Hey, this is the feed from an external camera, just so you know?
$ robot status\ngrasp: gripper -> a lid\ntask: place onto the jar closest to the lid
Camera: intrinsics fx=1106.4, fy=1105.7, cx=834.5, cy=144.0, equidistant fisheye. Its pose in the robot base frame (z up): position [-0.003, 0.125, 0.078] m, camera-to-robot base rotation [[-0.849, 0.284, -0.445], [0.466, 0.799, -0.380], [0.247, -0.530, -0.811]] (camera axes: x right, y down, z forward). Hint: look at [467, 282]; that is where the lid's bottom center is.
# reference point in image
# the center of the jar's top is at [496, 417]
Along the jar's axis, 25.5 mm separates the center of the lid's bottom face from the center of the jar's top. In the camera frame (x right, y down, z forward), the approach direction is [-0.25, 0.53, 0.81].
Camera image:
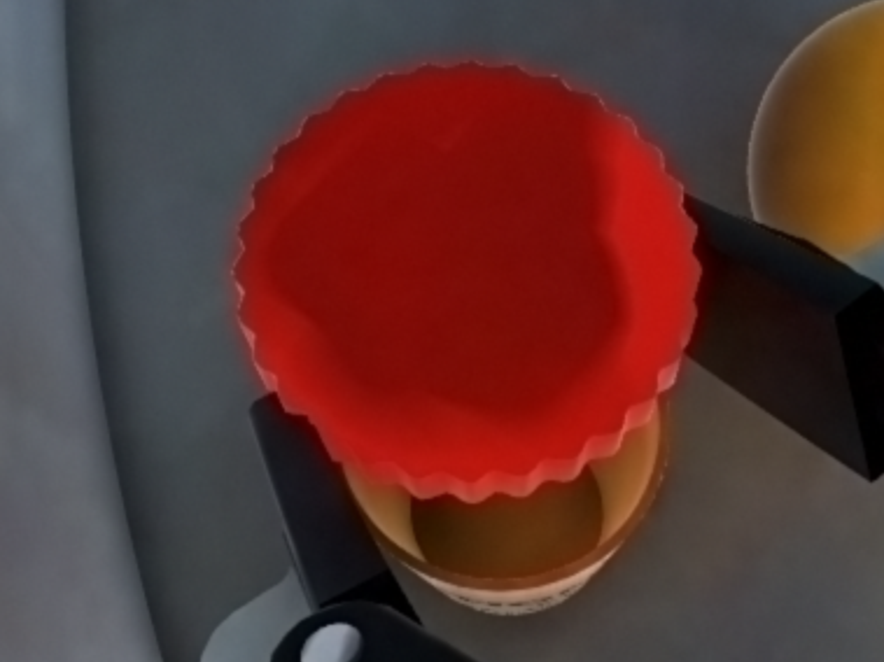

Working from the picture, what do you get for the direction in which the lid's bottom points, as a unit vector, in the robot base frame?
[0.02, 0.03, -1.00]

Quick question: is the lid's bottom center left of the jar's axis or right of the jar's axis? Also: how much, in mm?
left, 1.8 mm

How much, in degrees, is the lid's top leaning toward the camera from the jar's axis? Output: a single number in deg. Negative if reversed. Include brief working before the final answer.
Bottom at [467, 282]
10 mm back along its center line: [464, 237]
If it were straight, that would be at [463, 240]
The difference has a component of 2.9 px away from the camera
At about 8.75 px/mm, that's 2.9 / 8.75 = 0.3 mm
Its top leans asin(0.3 / 10) = 2° that way, so its bottom points toward the camera
So: -2

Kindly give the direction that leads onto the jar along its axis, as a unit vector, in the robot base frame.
[0.00, 0.00, -1.00]

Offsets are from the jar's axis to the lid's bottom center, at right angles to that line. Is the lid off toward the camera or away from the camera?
away from the camera

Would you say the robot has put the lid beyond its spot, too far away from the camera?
Yes

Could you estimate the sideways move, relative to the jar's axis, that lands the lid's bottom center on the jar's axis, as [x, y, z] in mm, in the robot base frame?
[0.2, 7.6, 0.0]
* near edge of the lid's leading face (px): [490, 503]
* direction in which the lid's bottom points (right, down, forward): [-0.25, 0.56, 0.79]
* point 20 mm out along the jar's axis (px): [491, 361]
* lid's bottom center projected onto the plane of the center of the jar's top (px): [476, 365]
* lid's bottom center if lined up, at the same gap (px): [490, 343]
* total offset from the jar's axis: 7.6 mm
